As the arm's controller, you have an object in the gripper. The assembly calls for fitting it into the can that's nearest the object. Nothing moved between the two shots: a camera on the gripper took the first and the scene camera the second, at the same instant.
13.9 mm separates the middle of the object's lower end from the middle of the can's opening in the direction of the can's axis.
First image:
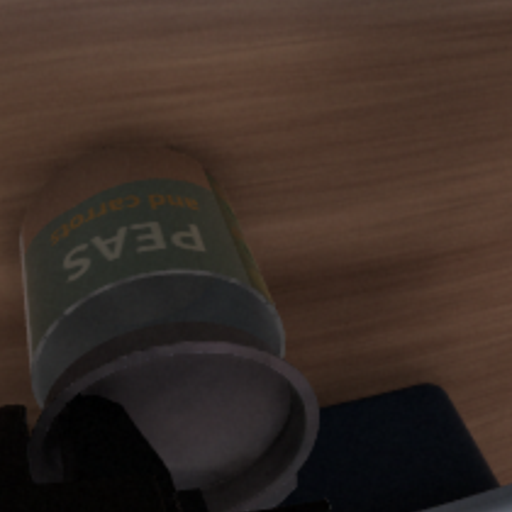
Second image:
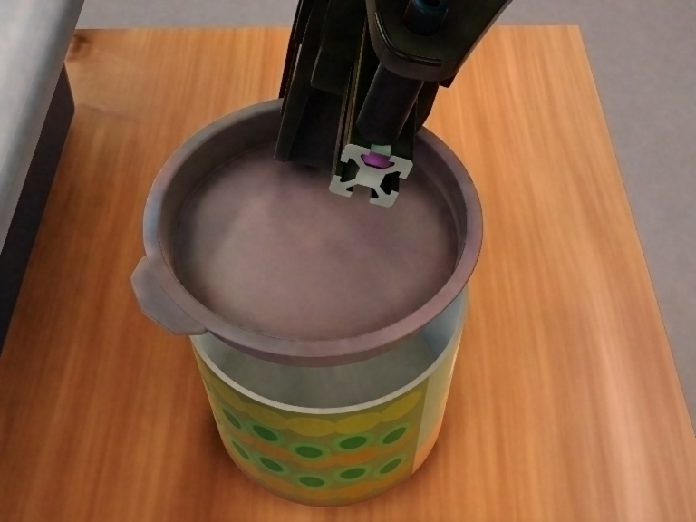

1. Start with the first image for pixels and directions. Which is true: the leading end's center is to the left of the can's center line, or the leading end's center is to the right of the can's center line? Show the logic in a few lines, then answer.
Leading end at (168, 417), can at (160, 369)
Gap along the axis ≈ 13.9 mm
Pushed straight in, it lands at (158, 375)
Its miss has a component of 3.6 px to the left
Scale that way ≈ 4.11 px/mm
Offset = 3.6 / 4.11 = 0.9 mm
Answer: left
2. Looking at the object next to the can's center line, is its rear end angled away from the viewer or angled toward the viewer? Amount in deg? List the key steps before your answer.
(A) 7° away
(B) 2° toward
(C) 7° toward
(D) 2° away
Leading end at (168, 417)
10 mm back along its center line: (176, 448)
If it were straight, that would be at (176, 449)
The difference has a component of 0.8 px toward the viewer
At about 2.66 px/mm, that's 0.8 / 2.66 = 0.3 mm
Its rear end leans asin(0.3 / 10) = 2° that way, so its leading end points away from the viewer
Answer: B
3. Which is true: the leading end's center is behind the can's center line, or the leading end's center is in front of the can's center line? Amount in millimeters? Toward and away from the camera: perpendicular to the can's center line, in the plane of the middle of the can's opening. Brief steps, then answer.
The first image: leading end at (168, 417), can at (160, 369)
The second image: leading end at (314, 241), can at (325, 282)
Let g be the gap along the axis, d the offset away from the first image's camera, and s the offset to the right in the first image
s ≈ -0.9 mm
In the first image it looks 11.3 mm out along the axis: 0.73 g + 0.68 d = 11.3
In the second image it looks -1.8 mm across the axis (right is positive): -1.0 d + 0.05 s = -1.8
Solving: g = 13.8 mm, d = 1.8 mm
Answer: 1.8 mm behind
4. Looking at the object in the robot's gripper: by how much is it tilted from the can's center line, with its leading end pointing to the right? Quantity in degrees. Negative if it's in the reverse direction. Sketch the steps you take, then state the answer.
Leading end at (168, 417)
10 mm back along its center line: (176, 448)
If it were straight, that would be at (176, 449)
The difference has a component of 0.2 px to the left
At about 4.47 px/mm, that's 0.2 / 4.47 = 0.0 mm
Its rear end leans asin(0.0 / 10) = 0° that way
Answer: 0
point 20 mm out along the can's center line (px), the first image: (176, 431)
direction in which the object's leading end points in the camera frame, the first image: [-0.14, -0.47, 0.87]
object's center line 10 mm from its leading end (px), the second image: (314, 210)
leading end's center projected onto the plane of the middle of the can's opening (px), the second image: (317, 280)
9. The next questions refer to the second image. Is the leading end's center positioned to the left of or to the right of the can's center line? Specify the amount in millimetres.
1.7 mm left
